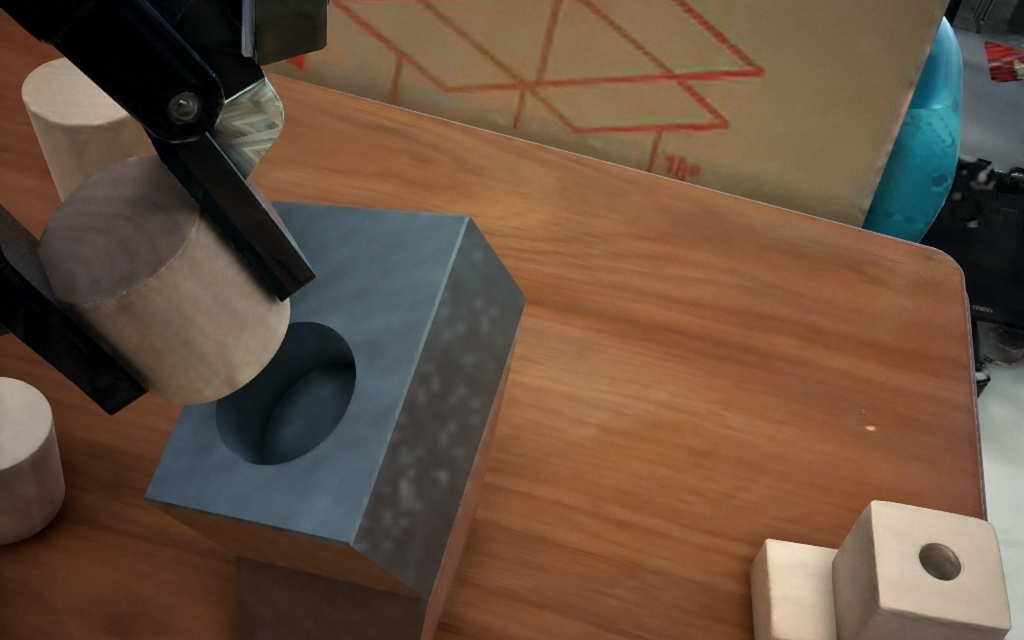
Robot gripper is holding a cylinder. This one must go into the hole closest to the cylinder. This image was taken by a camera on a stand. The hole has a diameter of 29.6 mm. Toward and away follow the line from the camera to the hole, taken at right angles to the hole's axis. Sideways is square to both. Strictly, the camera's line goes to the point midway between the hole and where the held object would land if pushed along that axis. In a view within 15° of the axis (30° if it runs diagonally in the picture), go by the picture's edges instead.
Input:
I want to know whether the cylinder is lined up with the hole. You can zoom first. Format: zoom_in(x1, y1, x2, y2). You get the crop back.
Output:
zoom_in(70, 160, 440, 530)
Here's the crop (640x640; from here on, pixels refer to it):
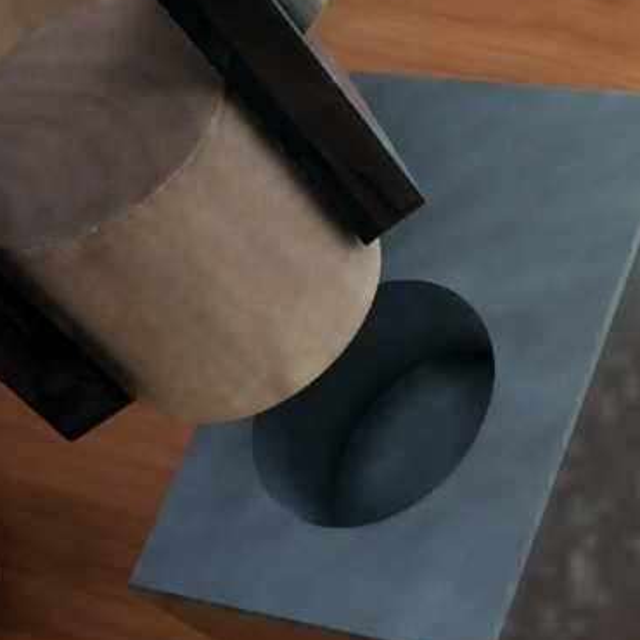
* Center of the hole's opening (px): [371, 400]
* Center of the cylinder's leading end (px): [250, 299]
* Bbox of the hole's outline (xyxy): [251, 280, 494, 528]
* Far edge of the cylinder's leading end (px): [175, 235]
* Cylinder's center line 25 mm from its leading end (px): [111, 150]
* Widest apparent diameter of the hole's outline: 277 px
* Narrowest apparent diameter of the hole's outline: 207 px
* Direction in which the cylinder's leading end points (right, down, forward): [0.31, 0.54, 0.78]

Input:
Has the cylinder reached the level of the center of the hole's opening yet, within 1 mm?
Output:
No
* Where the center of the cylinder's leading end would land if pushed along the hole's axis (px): [368, 399]

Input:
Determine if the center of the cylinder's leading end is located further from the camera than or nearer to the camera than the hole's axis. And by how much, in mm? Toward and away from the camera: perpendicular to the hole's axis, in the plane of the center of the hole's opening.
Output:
Further, 0.3 mm

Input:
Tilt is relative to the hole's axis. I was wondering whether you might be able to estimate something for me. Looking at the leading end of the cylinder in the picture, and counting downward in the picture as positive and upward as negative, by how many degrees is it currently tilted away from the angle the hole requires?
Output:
+4.7°

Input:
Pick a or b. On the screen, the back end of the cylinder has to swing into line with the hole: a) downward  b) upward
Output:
a
